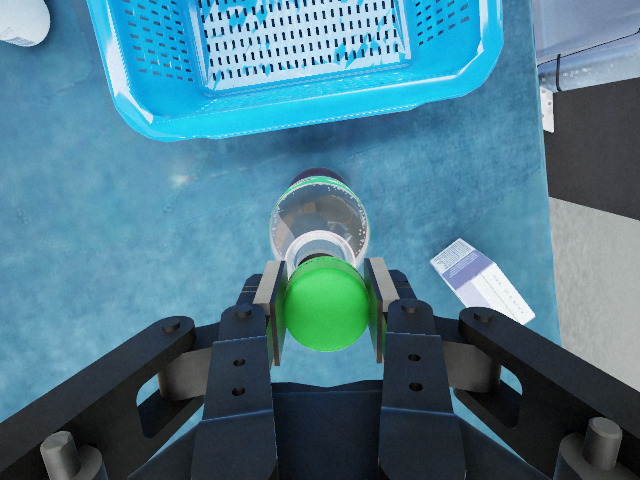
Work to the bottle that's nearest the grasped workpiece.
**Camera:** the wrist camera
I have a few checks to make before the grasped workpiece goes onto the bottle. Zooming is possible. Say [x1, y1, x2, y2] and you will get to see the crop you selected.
[270, 210, 410, 350]
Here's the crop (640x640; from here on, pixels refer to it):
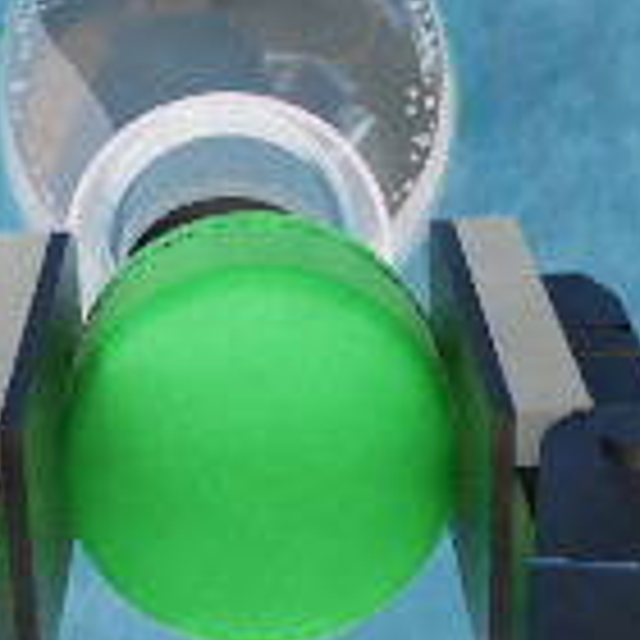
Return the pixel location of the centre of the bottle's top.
(228, 308)
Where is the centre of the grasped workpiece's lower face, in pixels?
(256, 394)
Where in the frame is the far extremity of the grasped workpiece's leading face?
(262, 570)
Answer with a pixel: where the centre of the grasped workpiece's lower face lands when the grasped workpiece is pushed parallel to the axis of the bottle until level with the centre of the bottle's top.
(251, 306)
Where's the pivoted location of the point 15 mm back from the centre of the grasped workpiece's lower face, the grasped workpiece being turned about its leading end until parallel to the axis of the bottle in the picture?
(260, 471)
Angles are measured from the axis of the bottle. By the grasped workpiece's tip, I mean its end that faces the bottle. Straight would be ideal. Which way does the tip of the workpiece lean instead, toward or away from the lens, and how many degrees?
Away from the lens, 3°
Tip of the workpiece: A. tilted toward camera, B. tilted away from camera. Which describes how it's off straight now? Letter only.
B
